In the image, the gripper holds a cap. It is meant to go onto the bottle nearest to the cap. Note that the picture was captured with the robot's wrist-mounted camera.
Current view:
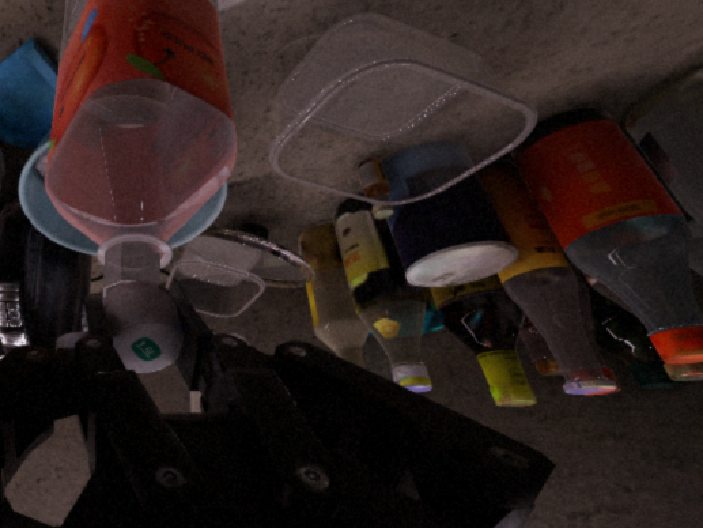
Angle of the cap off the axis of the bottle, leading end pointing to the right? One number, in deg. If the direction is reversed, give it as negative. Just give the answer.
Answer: -9
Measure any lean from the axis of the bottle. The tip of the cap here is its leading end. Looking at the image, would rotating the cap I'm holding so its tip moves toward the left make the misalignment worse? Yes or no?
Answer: Yes
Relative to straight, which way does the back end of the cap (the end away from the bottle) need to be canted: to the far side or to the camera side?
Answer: Far side
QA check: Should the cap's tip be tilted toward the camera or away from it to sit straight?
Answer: The tip should be tilted 23° toward the camera.
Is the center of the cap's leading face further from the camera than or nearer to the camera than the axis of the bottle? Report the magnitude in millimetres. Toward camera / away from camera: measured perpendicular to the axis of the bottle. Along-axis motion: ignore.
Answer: Nearer, 0.5 mm
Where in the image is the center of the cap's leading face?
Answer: (136, 309)
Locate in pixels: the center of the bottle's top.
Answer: (131, 294)
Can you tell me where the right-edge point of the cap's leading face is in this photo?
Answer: (174, 305)
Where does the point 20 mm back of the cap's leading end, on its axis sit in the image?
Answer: (145, 345)
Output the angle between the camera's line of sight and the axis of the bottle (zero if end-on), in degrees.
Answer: 63 degrees
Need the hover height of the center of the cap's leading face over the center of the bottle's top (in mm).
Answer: 7.4 mm
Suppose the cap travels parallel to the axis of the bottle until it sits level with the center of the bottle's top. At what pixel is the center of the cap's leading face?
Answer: (136, 293)
